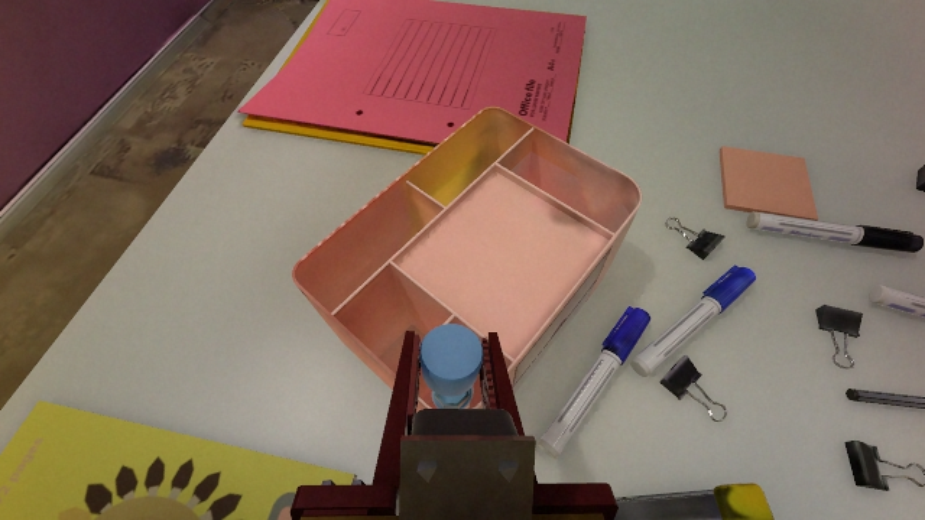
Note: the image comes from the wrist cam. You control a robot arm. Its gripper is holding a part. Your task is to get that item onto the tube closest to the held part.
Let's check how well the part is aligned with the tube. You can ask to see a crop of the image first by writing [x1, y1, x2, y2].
[370, 300, 520, 450]
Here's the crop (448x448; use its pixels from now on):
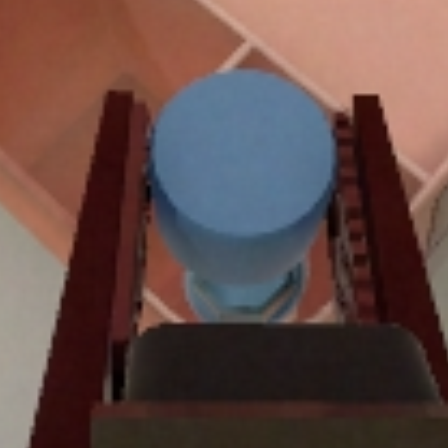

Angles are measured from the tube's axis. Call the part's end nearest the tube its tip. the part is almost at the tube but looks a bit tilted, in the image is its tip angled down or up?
its tip is angled down.

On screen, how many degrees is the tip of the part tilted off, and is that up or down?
9°, down

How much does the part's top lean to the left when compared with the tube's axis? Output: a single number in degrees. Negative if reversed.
-5

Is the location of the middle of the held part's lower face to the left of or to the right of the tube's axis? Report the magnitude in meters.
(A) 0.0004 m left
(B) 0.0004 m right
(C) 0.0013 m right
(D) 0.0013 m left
C

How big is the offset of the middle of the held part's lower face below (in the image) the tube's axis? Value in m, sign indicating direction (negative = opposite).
0.0025
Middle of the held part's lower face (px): (237, 210)
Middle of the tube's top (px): (243, 260)
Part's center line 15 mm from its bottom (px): (242, 167)
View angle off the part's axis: 24°
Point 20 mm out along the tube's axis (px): (237, 233)
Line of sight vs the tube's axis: 13°
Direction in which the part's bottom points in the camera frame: [-0.07, 0.63, 0.77]
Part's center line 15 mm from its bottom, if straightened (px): (232, 182)
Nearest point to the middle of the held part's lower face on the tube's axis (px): (229, 194)
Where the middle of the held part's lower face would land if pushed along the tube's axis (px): (250, 273)
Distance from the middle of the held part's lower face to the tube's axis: 0.0028 m
